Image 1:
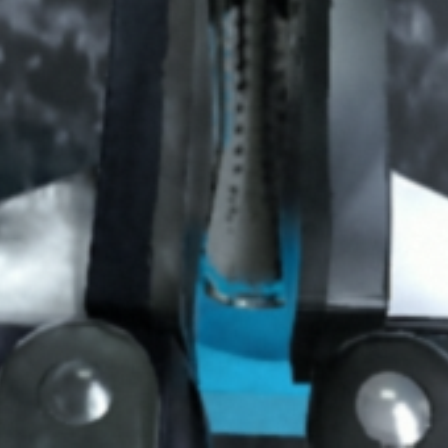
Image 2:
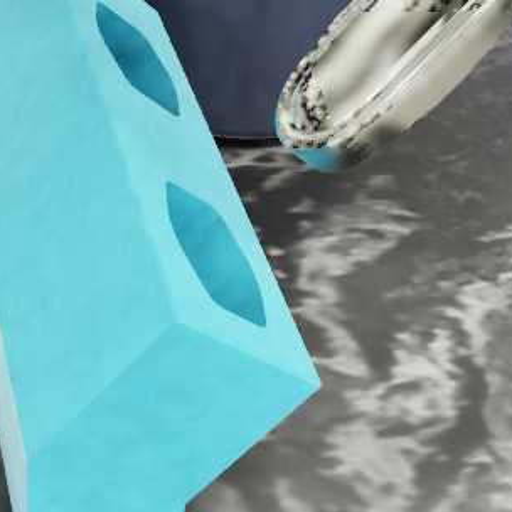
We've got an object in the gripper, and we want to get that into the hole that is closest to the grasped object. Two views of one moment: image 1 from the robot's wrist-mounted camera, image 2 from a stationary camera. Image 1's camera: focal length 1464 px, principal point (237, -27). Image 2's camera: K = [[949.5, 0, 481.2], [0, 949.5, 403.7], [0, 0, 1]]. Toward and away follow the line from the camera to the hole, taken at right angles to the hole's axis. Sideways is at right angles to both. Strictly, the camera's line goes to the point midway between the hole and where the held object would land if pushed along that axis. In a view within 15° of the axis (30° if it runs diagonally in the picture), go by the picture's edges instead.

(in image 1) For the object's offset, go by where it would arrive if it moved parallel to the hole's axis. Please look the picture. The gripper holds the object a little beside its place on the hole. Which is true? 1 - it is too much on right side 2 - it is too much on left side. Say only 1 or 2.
2
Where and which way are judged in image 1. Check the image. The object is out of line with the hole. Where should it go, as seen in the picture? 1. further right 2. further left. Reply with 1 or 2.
1
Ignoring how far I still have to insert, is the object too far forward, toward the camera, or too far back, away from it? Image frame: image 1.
It's too far forward.
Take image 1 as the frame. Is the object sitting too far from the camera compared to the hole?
No
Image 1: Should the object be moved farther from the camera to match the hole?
Yes
